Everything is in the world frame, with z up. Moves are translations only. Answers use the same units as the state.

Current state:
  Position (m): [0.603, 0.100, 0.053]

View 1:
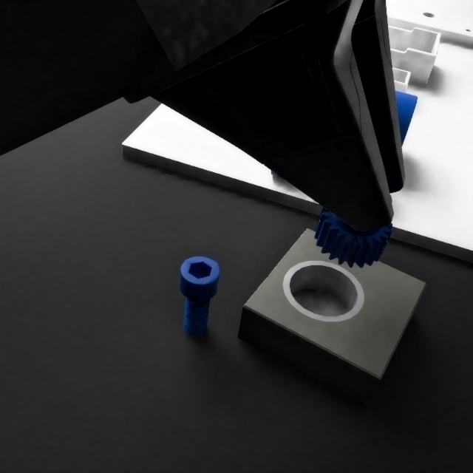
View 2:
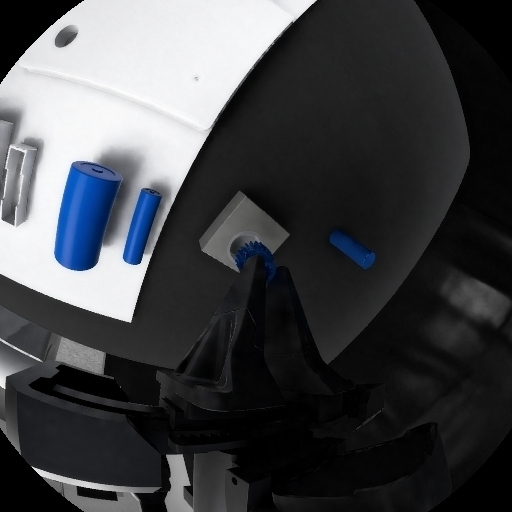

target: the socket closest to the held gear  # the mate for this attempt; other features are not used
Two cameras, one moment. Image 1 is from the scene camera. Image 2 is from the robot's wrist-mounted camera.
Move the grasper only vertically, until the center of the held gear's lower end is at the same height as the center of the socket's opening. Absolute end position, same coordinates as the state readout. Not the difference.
[0.603, 0.100, 0.034]
